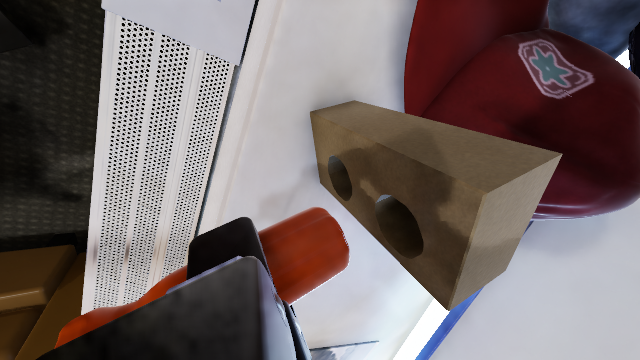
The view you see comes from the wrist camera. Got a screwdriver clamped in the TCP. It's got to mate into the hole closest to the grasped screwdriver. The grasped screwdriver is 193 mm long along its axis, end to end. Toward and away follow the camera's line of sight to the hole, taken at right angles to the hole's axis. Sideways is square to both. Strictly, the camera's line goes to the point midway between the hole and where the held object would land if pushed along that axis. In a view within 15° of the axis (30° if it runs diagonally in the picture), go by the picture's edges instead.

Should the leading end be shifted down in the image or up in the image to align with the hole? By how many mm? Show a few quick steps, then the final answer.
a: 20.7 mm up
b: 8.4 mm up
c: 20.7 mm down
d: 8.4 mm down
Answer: Leading end at (335, 233), hole at (396, 226)
Gap along the axis ≈ 28.1 mm
Pushed straight in, it lands at (387, 209)
Its miss has a component of 19.0 px up in the image
Scale that way ≈ 2.26 px/mm
Offset = 19.0 / 2.26 = 8.4 mm
Final answer: d

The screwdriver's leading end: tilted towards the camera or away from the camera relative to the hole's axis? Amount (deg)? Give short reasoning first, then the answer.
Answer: If it were straight, the screwdriver would be seen about 73° from end-on
It's seen about 72° from end-on
Its tail end leans 73 - 72 = 1° towards the camera, so its leading end points away from the camera
Final answer: Away, 1°

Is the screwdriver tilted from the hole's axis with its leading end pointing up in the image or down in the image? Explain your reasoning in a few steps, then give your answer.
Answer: Leading end at (335, 233)
20 mm back along its center line: (292, 256)
If it were straight, that would be at (291, 254)
The difference has a component of 3.2 px down in the image
At about 2.61 px/mm, that's 3.2 / 2.61 = 1.2 mm
Its tail end leans asin(1.2 / 20) = 3° that way, so its leading end points up in the image
Final answer: Up

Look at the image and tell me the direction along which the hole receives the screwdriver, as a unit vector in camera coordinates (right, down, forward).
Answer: [0.89, -0.33, 0.31]

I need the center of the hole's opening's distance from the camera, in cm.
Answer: 11.0 cm

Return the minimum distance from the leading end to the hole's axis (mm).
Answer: 8.4 mm
